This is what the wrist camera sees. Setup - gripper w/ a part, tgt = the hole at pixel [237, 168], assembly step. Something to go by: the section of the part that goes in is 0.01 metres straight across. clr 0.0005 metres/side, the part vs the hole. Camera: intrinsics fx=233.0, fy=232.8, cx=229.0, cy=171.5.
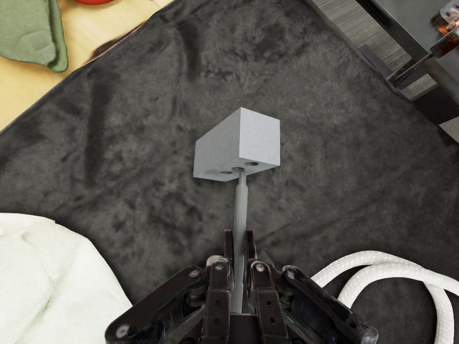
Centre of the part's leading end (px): [242, 171]
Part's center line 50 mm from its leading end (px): [239, 231]
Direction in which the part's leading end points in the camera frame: [0.06, -1.00, -0.01]
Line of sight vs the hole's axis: 76°
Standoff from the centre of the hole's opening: 1.3 mm
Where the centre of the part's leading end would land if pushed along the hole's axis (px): [242, 170]
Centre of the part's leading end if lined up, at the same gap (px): [237, 170]
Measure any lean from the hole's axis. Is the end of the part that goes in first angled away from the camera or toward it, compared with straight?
toward
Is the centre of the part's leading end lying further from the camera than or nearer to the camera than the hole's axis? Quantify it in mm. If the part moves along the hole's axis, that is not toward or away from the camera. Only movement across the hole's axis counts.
Can't tell exactly from this view: probably between 2.0 mm further and 17.0 mm further. A closer look or another angle would help.
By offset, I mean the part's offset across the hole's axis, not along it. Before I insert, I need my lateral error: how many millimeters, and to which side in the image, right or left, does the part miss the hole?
4.4 mm, right
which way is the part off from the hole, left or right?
right
